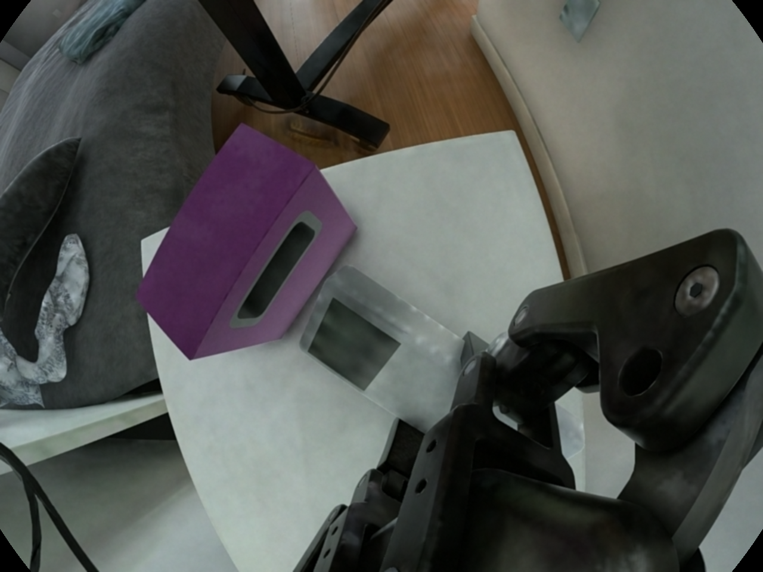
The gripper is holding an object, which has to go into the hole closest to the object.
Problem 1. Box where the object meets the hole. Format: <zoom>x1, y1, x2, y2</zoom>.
<zoom>180, 90, 510, 420</zoom>
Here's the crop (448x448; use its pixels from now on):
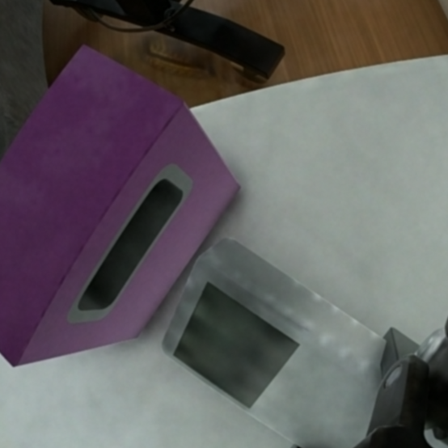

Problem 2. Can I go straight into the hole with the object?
No. Twist the object 33 degrees clockwise, as seen from its tail end. Then push it straight in.

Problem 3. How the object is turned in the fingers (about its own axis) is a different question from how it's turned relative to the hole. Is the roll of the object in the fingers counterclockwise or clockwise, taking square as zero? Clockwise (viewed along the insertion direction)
counterclockwise
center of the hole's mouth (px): (131, 248)
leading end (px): (188, 293)
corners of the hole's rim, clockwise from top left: (162, 174), (186, 193), (109, 308), (72, 311)
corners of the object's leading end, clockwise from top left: (195, 254), (225, 231), (182, 322), (155, 349)
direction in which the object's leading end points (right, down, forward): [-0.83, -0.56, 0.09]
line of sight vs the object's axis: 78 degrees
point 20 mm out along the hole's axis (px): (180, 286)
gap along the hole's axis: 23.2 mm
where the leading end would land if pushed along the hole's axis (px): (130, 249)
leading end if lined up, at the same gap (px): (189, 292)
